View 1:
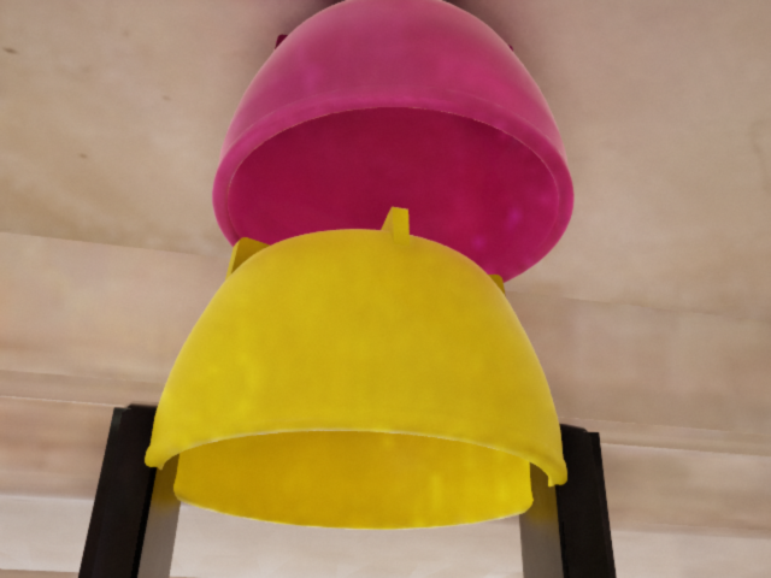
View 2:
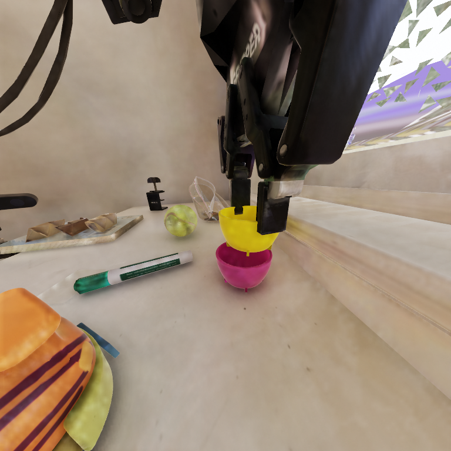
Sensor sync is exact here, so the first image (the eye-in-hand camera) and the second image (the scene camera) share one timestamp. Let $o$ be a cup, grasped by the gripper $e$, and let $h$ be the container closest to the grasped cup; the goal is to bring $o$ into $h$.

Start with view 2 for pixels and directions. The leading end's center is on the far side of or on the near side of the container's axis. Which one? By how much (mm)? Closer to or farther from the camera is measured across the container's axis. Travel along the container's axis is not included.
near side, 2 mm

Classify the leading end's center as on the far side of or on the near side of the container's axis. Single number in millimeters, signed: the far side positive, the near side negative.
-2

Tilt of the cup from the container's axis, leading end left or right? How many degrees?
left, 1°
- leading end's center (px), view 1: [364, 279]
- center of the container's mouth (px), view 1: [392, 222]
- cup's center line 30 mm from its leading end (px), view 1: [357, 459]
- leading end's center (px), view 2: [248, 244]
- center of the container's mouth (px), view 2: [243, 250]
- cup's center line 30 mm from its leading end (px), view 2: [249, 216]
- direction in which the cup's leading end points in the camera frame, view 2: [0.01, 0.94, 0.34]
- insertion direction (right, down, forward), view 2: [0.04, 0.94, 0.34]
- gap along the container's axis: 9 mm
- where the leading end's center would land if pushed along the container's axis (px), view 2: [248, 252]
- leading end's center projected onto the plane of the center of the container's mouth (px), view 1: [365, 234]

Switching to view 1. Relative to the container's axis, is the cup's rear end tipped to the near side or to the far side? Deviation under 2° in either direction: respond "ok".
ok
